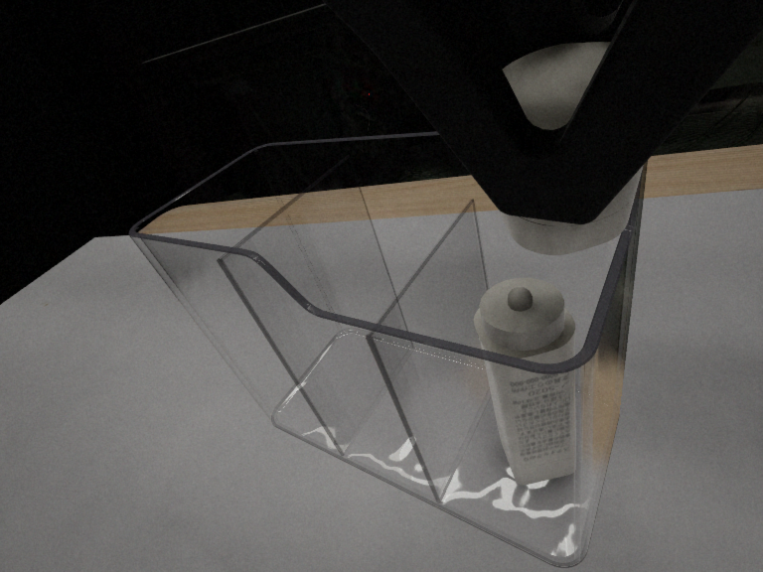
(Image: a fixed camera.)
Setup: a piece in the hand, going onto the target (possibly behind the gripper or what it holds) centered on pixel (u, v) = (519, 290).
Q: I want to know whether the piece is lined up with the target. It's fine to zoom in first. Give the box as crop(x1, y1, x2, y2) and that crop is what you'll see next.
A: crop(390, 0, 740, 350)
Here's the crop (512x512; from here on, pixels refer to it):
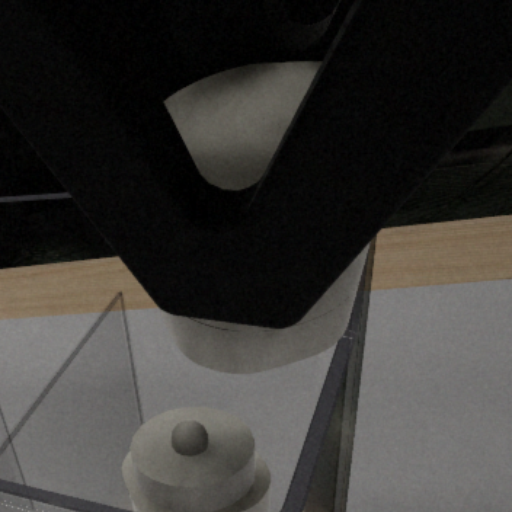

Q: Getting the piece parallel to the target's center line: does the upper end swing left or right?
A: Left

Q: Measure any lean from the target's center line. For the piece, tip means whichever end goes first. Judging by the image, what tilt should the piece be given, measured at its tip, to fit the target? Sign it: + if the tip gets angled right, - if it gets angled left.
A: 3.9°

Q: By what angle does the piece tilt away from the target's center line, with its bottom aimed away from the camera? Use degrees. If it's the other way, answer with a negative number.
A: 14.0

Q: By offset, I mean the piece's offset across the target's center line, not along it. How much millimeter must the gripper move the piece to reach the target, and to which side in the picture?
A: 9.4 mm to the left

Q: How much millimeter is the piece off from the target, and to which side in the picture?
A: 9.4 mm to the right
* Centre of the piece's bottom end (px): (249, 307)
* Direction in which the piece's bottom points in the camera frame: [0.26, 0.59, 0.77]

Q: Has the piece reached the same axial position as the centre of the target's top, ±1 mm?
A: No
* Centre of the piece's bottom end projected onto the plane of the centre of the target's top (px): (251, 414)
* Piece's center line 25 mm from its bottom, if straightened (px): (244, 114)
